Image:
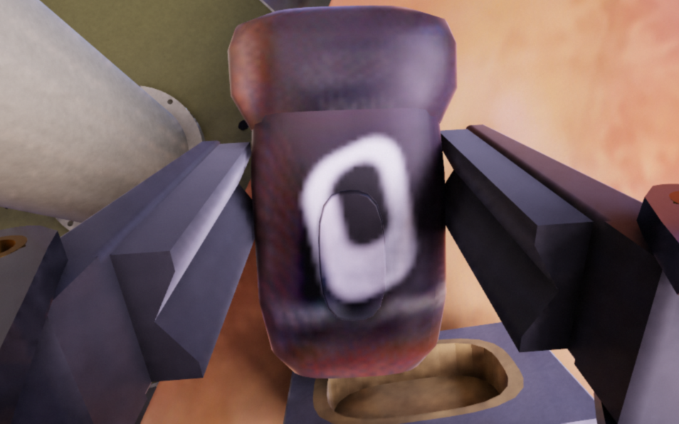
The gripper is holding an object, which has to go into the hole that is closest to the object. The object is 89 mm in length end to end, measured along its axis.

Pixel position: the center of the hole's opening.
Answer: (414, 376)
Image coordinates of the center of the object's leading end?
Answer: (356, 364)
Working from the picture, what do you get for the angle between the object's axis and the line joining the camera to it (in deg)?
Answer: 61 degrees
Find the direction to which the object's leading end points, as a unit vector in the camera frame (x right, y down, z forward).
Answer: [0.04, 0.99, 0.10]
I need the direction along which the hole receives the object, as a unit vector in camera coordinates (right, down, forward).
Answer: [0.13, 0.97, 0.20]
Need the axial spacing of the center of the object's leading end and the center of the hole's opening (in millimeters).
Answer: 1.5 mm
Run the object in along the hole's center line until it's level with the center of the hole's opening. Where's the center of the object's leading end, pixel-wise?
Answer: (356, 369)
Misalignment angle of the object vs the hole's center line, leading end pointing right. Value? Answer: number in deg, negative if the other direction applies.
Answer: -5
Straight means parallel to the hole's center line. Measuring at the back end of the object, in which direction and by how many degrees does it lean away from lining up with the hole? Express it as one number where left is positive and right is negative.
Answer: -5°
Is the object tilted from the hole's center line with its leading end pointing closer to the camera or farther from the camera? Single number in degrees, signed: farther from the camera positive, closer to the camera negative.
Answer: -6
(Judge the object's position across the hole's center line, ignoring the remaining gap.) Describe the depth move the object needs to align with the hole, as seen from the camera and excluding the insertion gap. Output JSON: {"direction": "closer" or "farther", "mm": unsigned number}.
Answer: {"direction": "closer", "mm": 5.6}
